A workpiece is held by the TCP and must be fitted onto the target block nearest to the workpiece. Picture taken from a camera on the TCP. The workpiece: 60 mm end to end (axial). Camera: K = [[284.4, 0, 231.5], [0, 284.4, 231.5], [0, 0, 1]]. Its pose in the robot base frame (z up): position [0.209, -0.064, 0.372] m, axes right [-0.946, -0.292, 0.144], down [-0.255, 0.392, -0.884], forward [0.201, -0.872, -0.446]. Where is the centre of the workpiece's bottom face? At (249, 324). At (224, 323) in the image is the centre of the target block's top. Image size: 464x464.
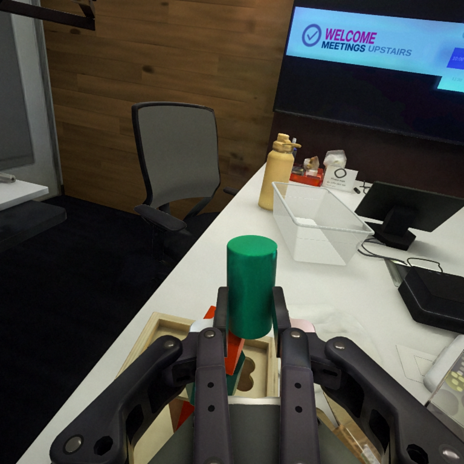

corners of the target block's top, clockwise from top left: (211, 304), (250, 317), (239, 346), (195, 331)
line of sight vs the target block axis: 46°
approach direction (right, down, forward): [-0.14, 0.88, 0.45]
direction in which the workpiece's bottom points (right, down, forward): [0.00, 0.92, 0.38]
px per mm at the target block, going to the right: 1.5
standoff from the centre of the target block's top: 3.5 mm
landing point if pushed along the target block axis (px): (248, 327)
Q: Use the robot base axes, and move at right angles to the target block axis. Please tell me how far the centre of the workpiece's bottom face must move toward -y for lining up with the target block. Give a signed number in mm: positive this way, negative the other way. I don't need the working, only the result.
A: -3.8
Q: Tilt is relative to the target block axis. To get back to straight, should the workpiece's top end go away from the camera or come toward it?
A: Toward
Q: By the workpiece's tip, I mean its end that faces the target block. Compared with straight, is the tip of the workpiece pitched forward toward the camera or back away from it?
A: The tip is pitched forward toward the camera.
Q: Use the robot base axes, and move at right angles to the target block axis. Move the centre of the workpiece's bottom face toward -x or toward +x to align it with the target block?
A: +x
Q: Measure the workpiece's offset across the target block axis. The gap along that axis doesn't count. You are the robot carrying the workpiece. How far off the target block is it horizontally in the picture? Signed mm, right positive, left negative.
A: +17.0 mm
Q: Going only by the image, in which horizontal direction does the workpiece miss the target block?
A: Rightward
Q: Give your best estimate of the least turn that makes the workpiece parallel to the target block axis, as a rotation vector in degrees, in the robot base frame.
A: [-2, -9, 0]
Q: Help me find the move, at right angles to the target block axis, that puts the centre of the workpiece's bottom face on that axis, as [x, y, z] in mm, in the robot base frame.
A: [16.7, 3.8, 0.0]
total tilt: 9°
